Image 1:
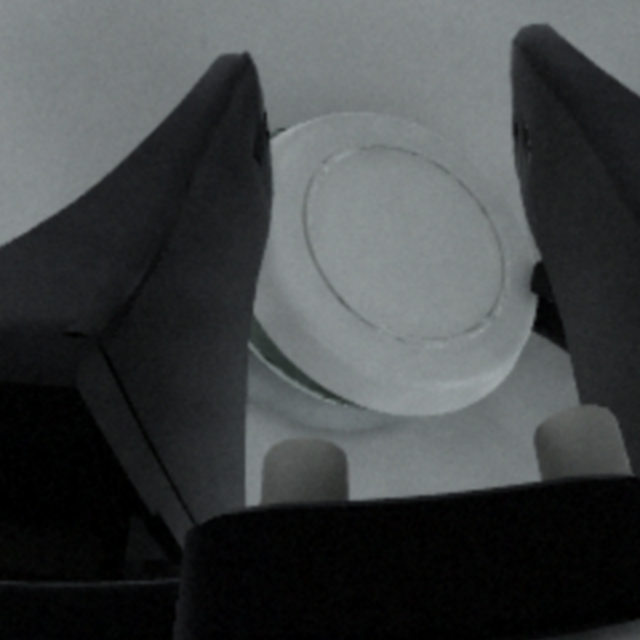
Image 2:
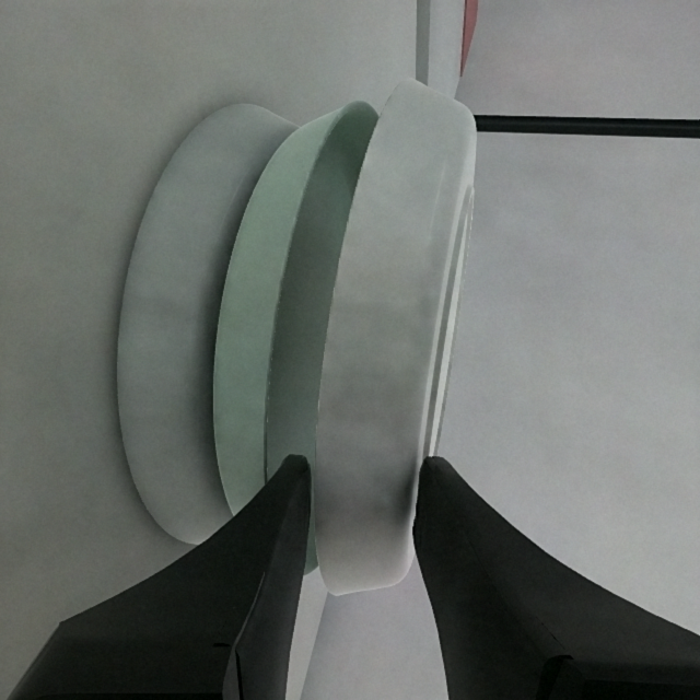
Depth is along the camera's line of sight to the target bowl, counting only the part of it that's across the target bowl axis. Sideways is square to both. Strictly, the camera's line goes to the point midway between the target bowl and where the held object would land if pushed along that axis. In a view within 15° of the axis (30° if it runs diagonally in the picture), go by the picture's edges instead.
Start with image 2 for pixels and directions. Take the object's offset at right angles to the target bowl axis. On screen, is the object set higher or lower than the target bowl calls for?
higher
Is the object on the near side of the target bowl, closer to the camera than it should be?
Yes
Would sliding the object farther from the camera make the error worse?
No
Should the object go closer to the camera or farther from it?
Farther
